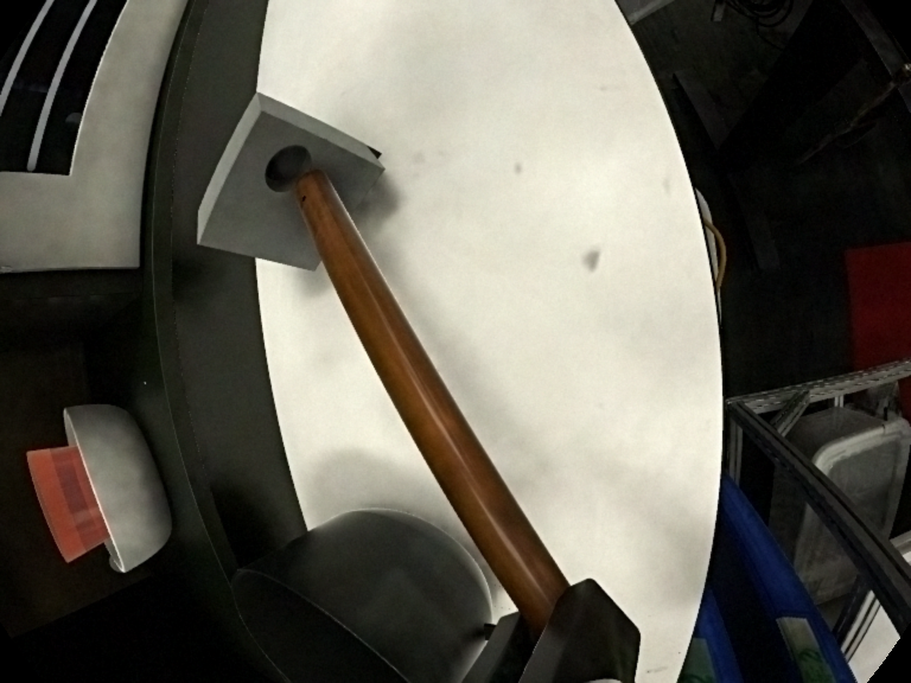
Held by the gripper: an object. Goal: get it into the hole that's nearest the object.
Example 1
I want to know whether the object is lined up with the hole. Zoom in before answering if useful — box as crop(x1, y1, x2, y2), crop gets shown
crop(220, 110, 370, 260)
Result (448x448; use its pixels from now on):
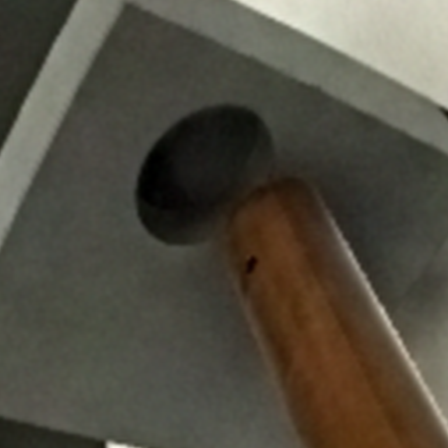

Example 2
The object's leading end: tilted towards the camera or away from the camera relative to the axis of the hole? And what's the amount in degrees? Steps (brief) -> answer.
If it were straight, the object would be seen about 31° from end-on
It's seen about 31° from end-on
Its back end leans 31 - 31 = 0°
Answer: 0°

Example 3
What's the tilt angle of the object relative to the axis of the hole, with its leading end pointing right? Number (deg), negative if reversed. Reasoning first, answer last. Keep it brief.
Leading end at [268, 222]
30 mm back along its center line: [325, 339]
If it were straight, that would be at [320, 341]
The difference has a component of 4.8 px right
At about 8.62 px/mm, that's 4.8 / 8.62 = 0.6 mm
Its back end leans asin(0.6 / 30) = 1° that way, so its leading end points left
Answer: -1

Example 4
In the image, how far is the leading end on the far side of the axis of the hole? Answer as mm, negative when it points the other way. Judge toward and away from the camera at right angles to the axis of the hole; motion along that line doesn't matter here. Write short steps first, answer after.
Leading end at [268, 222], hole at [204, 176]
Gap along the axis ≈ 1.4 mm
Pushed straight in, it lands at [266, 217]
Its miss has a component of 62.7 px away from the camera
Scale that way ≈ 6.28 px/mm
Offset = 62.7 / 6.28 = 10.0 mm
Answer: 10.0

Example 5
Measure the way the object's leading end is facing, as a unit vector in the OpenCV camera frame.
[-0.50, -0.75, 0.44]
